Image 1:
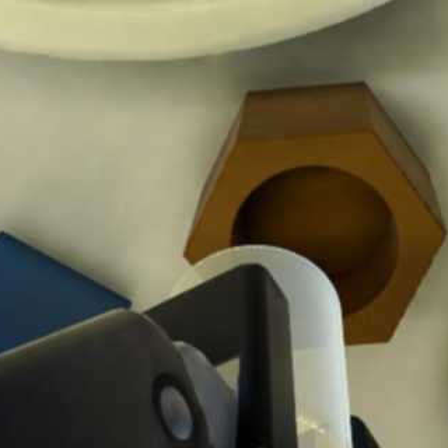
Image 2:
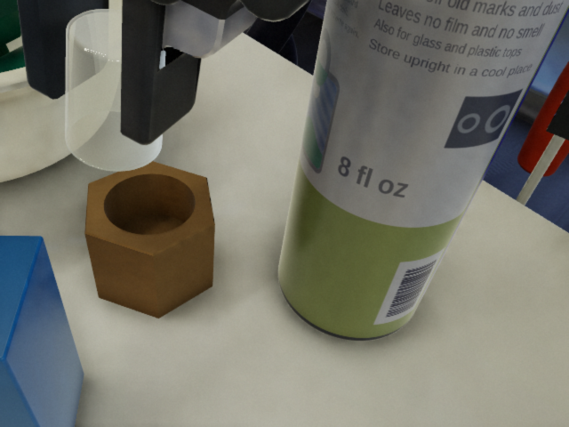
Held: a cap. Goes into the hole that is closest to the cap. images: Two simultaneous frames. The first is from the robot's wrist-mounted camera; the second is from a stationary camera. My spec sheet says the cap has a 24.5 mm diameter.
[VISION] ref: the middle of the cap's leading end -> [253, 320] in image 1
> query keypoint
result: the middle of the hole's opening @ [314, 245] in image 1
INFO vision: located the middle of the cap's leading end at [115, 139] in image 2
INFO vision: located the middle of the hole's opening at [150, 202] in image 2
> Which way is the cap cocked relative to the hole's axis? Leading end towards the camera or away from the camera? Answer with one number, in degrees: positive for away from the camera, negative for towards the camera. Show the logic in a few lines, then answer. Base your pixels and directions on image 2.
If it were straight, the cap would be seen about 54° from end-on
It's seen about 49° from end-on
Its back end leans 54 - 49 = 5° towards the camera, so its leading end points away from the camera
So: +5
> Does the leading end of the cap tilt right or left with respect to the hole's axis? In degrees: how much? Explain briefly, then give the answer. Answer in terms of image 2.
Leading end at [115, 139]
30 mm back along its center line: [118, 38]
If it were straight, that would be at [100, 31]
The difference has a component of 16.9 px right
At about 4.64 px/mm, that's 16.9 / 4.64 = 3.6 mm
Its back end leans asin(3.6 / 30) = 7° that way, so its leading end points left
So: 7° left
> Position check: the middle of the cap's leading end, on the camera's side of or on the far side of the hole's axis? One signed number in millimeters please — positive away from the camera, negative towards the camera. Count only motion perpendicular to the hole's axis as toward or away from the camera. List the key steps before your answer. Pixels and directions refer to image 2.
Image 2: leading end at [115, 139], hole at [150, 202]
Image 1: leading end at [253, 320], hole at [314, 245]
Let g be the gap along the axis, d the offset away from image 2's camera, and s the offset to the right in image 2
s ≈ -7.9 mm
In image 2 it looks 17.5 mm out along the axis: 0.73 g + 0.68 d + 0.02 s = 17.5
In image 1 it looks 10.4 mm out along the axis: 0.39 g - 0.86 d + 0.34 s = 10.4
Solving: g = 27.0 mm, d = -3.0 mm
So: -3.0
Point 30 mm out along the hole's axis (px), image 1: [314, 331]
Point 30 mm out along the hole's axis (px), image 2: [143, 121]
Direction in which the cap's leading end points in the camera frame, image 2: [-0.26, 0.65, 0.71]
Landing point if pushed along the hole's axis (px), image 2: [124, 211]
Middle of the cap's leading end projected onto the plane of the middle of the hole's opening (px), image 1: [262, 245]
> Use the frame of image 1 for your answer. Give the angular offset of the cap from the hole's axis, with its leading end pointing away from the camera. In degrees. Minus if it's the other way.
-7
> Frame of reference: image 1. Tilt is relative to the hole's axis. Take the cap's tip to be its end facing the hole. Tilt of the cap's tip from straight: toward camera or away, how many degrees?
Toward, 7°
